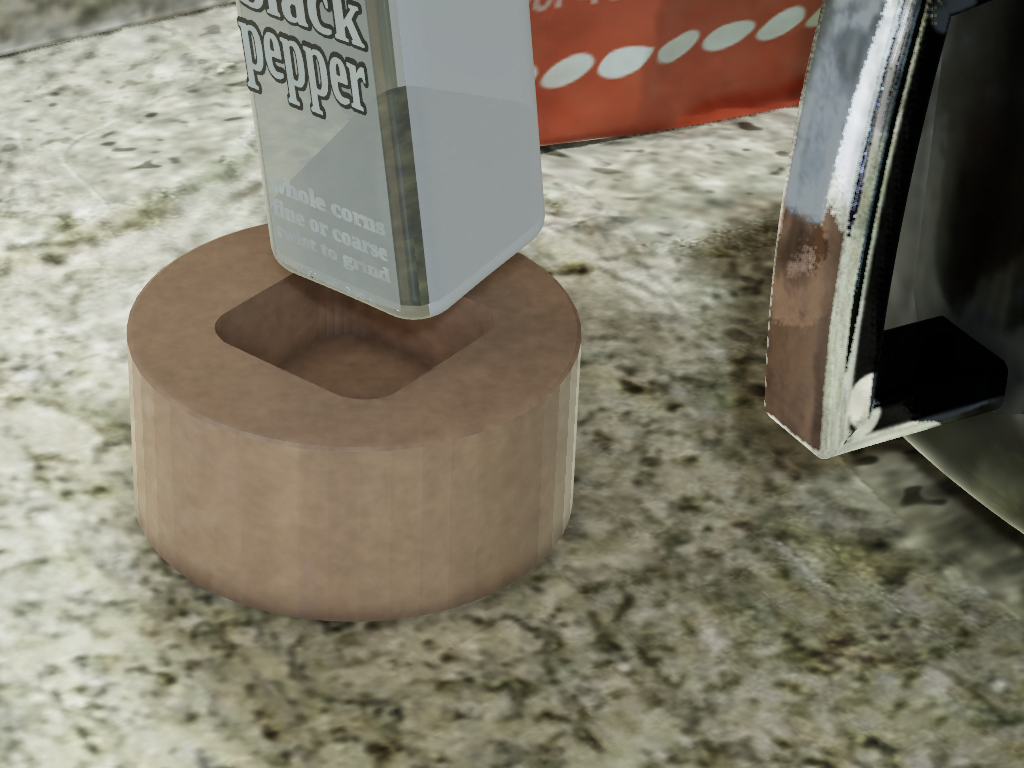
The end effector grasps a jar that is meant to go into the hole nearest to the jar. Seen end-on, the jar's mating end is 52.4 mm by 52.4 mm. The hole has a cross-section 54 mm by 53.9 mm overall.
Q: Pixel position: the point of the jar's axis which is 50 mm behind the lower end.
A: (388, 69)
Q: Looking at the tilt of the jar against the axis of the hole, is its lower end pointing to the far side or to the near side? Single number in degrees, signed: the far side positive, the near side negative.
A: 6
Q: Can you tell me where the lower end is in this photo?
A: (409, 247)
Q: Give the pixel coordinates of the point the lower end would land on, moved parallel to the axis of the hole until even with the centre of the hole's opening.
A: (408, 311)
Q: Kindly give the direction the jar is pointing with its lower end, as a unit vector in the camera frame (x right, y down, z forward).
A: [0.07, 0.78, 0.62]
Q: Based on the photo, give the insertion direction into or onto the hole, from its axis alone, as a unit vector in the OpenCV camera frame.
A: [-0.03, 0.84, 0.54]
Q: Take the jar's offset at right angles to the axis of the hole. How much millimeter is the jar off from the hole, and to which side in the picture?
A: 13 mm to the right
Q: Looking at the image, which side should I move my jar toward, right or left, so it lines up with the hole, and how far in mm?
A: Left, 13 mm
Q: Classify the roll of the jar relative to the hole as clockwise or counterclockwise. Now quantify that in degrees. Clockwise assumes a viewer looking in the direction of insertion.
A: clockwise, 1°
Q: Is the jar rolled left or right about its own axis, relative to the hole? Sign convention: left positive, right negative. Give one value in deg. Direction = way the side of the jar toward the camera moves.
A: 1
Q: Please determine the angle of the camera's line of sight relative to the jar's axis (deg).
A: 54°
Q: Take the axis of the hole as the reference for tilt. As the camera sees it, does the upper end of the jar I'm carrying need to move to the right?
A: Yes
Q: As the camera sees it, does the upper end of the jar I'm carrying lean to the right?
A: No
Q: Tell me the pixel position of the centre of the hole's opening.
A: (355, 323)
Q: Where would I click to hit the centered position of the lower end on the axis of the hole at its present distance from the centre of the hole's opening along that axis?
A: (355, 259)
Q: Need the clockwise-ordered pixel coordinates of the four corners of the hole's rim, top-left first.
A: (195, 329), (342, 244), (512, 317), (369, 409)
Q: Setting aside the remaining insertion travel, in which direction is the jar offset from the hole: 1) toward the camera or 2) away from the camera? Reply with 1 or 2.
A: 2
